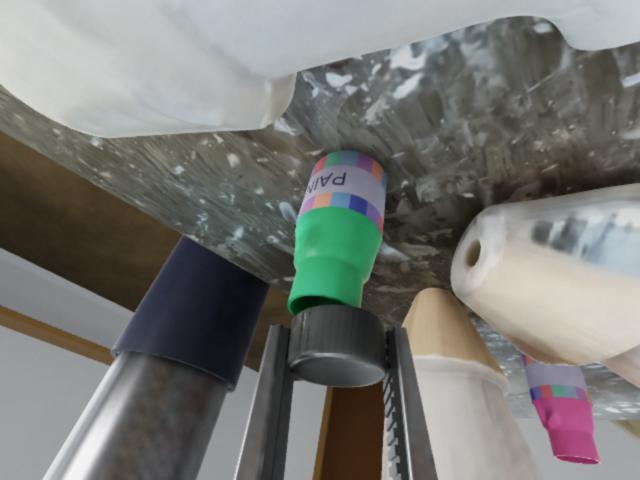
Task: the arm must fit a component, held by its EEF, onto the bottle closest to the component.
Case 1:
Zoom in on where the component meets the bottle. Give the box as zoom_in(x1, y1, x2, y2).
zoom_in(280, 240, 450, 410)
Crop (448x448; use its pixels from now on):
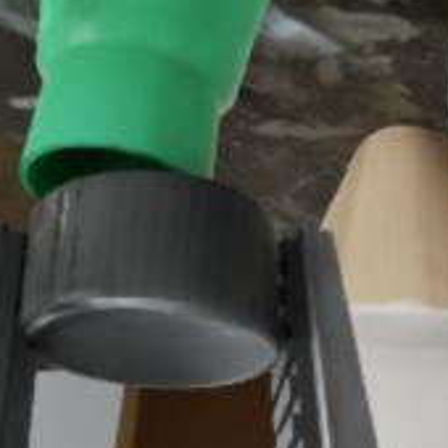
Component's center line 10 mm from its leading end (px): (150, 296)
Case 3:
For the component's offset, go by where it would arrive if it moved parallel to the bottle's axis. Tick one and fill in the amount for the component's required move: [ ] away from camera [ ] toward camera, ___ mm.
Toward camera, 3.4 mm
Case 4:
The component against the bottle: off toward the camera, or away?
away
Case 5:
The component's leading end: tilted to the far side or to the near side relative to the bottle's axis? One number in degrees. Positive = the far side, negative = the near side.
1
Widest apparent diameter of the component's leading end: 246 px
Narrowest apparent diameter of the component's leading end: 105 px
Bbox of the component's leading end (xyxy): [32, 169, 277, 275]
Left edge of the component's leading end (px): (31, 217)
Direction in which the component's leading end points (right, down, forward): [0.07, -0.76, 0.64]
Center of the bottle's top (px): (112, 191)
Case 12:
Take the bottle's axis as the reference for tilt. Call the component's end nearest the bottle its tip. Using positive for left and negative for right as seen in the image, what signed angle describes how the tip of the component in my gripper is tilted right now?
6°
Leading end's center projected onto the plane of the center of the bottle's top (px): (156, 210)
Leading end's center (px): (153, 228)
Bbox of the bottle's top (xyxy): [18, 141, 209, 234]
